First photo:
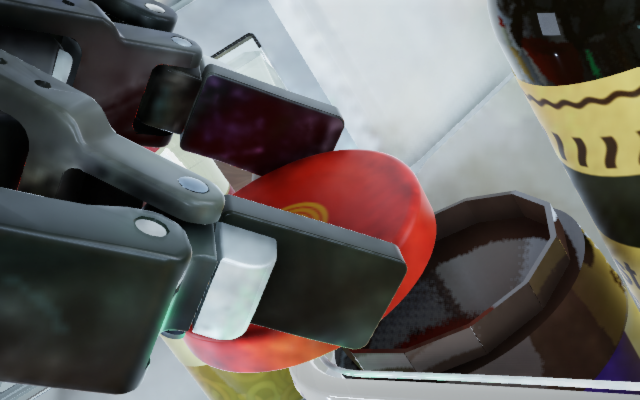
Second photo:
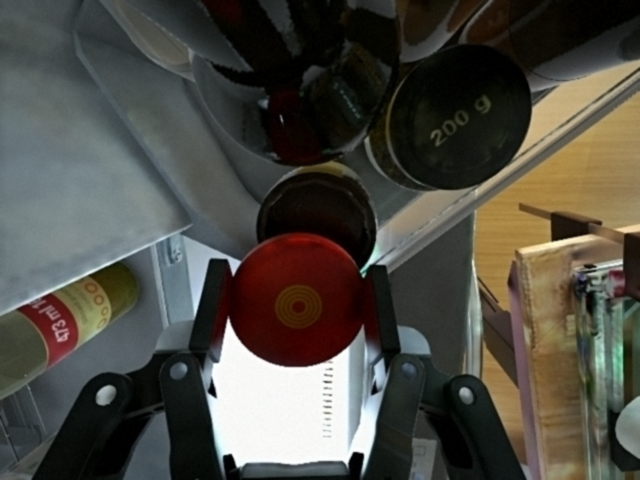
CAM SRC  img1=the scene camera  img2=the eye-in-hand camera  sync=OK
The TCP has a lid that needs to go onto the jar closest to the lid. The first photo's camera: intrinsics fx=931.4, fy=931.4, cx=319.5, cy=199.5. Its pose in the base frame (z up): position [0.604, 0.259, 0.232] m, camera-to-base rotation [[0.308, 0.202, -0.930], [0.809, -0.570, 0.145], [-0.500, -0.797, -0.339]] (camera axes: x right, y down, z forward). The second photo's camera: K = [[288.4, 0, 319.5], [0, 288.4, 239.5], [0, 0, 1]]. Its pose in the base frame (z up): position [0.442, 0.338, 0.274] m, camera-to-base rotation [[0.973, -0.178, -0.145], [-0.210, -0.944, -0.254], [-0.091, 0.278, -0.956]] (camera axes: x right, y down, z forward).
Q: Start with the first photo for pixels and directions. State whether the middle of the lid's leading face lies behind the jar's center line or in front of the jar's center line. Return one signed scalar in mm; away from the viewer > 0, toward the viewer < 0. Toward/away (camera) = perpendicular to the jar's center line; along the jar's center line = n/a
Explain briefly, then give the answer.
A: The first photo: leading end at (305,268), jar at (438,266)
The second photo: leading end at (298,297), jar at (313,237)
Let g be the gap along the axis, d the offset away from the first photo's camera, and s the offset to the right in the first photo
s ≈ -26.0 mm
In the first photo it looks 14.7 mm out along the axis: 0.89 g + 0.45 d + 0.03 s = 14.7
In the second photo it looks 4.2 mm across the axis (right is positive): -0.91 d - 0.42 s = 4.2
Solving: g = 13.7 mm, d = 7.4 mm
Final answer: 7.4
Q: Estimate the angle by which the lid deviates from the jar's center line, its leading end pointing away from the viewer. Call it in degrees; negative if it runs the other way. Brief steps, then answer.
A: If it were straight, the lid would be seen about 67° from end-on
It's seen about 57° from end-on
Its rear end leans 67 - 57 = 10° toward the viewer, so its leading end points away from the viewer
Final answer: 10
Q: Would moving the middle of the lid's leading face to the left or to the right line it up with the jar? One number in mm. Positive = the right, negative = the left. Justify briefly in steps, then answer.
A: Leading end at (305,268), jar at (438,266)
Gap along the axis ≈ 13.7 mm
Pushed straight on, it lands at (335,313)
Its miss has a component of 112.4 px to the left
Scale that way ≈ 4.32 px/mm
Offset = 112.4 / 4.32 = 26.0 mm
Final answer: 26.0
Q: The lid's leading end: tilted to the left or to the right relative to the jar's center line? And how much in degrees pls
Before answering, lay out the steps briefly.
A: Leading end at (305,268)
10 mm back along its center line: (287,235)
If it were straight, that would be at (283,234)
The difference has a component of 2.6 px to the right
At about 4.43 px/mm, that's 2.6 / 4.43 = 0.6 mm
Its rear end leans asin(0.6 / 10) = 3° that way, so its leading end points to the left
Final answer: Left, 3°
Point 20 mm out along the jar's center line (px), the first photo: (396,195)
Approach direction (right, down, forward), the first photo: [0.50, 0.80, 0.34]
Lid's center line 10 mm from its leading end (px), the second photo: (298,306)
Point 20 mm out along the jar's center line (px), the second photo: (308,249)
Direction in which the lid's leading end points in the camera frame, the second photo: [-0.08, -0.21, 0.97]
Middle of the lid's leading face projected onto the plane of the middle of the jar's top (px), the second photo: (302,285)
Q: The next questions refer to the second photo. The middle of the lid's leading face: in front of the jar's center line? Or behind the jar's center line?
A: Behind
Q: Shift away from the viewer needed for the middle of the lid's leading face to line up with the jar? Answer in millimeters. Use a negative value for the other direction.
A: -26.8
